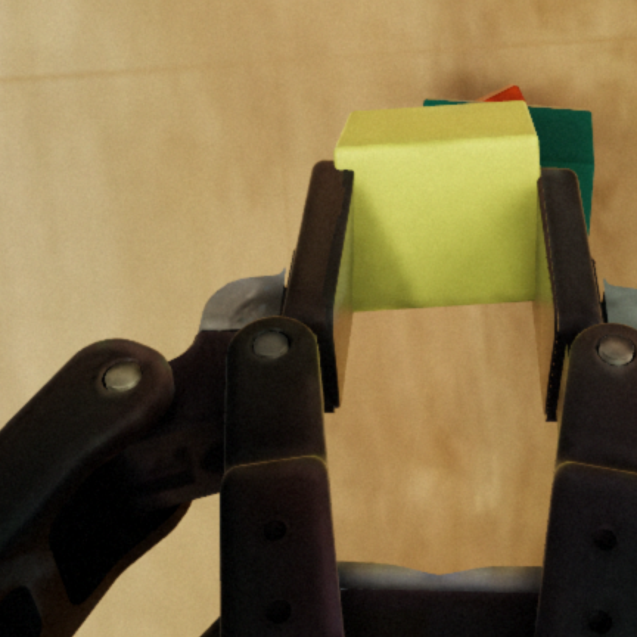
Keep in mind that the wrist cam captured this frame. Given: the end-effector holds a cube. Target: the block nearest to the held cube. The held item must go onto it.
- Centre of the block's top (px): (504, 195)
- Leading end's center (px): (442, 182)
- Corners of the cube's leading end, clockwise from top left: (349, 111), (525, 99), (534, 253), (360, 264)
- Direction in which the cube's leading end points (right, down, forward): [0.01, -0.08, 1.00]
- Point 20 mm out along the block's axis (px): (508, 207)
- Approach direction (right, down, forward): [0.02, -0.05, 1.00]
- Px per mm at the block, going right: 4.7
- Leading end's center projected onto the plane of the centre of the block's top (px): (444, 171)
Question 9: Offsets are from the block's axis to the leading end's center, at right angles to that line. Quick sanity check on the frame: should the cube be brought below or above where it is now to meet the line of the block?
Below
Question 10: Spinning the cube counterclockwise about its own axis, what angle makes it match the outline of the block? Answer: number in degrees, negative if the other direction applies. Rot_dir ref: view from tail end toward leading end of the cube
-8
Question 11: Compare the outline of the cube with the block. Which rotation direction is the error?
Counterclockwise
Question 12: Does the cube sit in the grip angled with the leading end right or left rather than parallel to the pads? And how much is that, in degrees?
1° right
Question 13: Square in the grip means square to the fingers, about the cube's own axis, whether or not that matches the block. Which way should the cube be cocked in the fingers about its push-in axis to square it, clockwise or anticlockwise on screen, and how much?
clockwise, 5°
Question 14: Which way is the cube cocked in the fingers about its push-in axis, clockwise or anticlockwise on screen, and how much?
anticlockwise, 5°
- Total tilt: 2°
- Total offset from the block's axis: 14 mm
